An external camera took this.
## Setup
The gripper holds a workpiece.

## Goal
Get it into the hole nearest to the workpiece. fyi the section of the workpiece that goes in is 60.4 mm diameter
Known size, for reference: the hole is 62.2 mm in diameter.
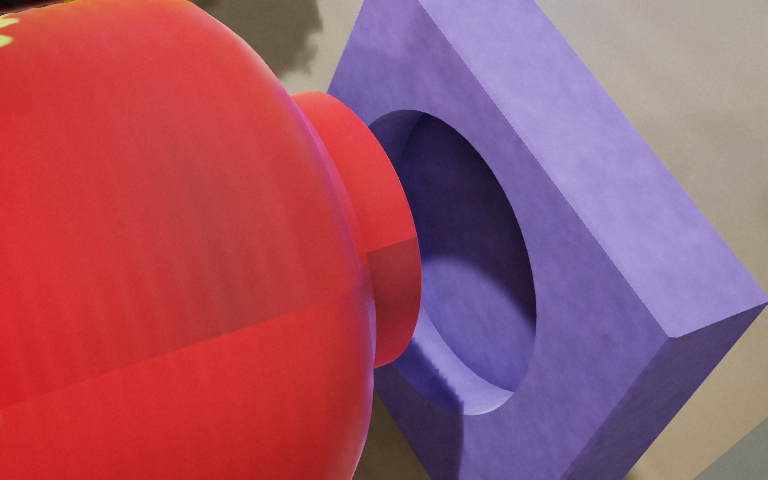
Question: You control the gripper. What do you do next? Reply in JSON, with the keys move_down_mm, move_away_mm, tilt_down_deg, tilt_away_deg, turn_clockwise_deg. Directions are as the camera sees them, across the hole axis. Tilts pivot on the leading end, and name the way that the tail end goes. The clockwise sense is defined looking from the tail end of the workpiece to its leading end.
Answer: {"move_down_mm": 11.9, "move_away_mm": -7.9, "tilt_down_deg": 0, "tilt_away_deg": -3, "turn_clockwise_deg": 0}
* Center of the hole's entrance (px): [431, 265]
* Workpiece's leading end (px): [343, 229]
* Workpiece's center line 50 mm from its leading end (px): [110, 300]
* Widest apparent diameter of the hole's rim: 315 px
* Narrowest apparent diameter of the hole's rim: 176 px
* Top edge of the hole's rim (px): [384, 113]
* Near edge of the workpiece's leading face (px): [412, 205]
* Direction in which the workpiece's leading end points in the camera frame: [0.83, -0.26, 0.49]
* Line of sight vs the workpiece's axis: 62.0°
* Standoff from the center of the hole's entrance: 0.0122 m
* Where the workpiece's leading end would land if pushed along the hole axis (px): [393, 214]
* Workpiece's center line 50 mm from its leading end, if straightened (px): [115, 297]
